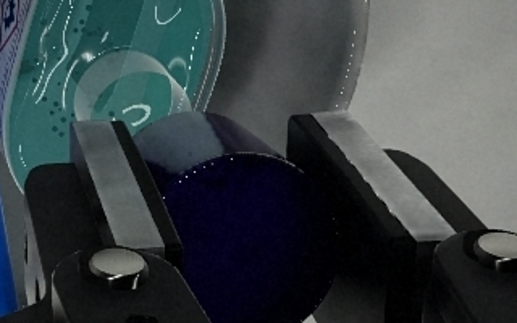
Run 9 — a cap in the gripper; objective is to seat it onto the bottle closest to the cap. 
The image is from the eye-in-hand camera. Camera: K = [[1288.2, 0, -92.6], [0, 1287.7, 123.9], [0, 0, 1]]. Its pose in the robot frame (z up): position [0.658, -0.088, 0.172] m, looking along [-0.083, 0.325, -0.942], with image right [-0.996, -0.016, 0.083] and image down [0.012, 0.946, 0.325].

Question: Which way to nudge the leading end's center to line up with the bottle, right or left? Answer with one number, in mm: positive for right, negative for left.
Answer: -3.2
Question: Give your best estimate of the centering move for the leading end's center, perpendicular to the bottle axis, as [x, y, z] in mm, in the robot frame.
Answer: [3.2, -4.5, 0.0]
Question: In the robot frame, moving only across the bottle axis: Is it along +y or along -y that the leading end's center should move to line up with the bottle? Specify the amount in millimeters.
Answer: -y, 4.5 mm
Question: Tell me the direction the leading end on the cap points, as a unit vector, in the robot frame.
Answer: [-0.08, 0.12, -0.99]
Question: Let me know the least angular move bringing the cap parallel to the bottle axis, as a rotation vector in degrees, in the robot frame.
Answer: [-7, -5, 0]
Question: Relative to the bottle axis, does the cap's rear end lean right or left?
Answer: Left
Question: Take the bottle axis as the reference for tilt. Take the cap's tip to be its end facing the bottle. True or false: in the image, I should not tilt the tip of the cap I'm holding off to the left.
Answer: False
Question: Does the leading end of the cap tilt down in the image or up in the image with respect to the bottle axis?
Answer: Down
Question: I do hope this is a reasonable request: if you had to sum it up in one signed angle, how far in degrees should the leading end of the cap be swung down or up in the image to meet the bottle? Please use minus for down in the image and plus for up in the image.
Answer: +7°
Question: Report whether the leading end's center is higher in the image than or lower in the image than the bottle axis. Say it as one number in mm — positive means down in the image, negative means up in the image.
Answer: 4.5
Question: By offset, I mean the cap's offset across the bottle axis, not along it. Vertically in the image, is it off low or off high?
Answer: Low
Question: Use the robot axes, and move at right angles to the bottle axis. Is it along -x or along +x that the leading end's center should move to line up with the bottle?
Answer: +x
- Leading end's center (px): (190, 193)
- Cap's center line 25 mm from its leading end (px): (237, 249)
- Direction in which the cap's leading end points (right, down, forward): [0.00, -0.21, 0.98]
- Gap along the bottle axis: 26.5 mm
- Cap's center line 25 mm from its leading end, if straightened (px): (253, 274)
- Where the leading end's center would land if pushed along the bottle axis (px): (140, 127)
